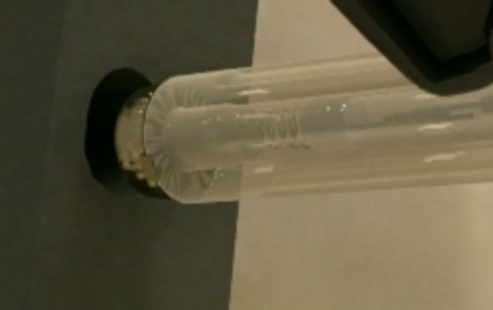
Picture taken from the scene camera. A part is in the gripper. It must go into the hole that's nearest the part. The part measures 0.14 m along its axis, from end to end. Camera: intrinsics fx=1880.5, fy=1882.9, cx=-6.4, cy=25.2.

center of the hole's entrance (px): (126, 134)
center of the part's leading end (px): (142, 144)
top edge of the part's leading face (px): (137, 89)
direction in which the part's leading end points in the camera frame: [-0.73, 0.12, 0.68]
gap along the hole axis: 5.6 mm
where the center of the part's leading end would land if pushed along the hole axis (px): (103, 146)

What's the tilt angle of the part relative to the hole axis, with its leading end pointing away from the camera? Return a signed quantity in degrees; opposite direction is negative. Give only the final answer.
1

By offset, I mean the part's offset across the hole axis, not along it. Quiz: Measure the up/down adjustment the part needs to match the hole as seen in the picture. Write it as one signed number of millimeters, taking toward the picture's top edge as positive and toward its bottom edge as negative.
+1.2 mm

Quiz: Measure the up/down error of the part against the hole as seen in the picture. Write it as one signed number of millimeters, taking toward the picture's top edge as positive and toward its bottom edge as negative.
-1.2 mm

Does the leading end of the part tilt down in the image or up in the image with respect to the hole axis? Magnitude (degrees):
2 degrees down

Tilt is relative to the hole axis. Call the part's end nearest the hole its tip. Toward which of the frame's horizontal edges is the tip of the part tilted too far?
Toward the bottom edge

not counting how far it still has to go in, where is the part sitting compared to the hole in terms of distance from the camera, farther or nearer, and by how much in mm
nearer, 4.4 mm

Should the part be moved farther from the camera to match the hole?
Yes
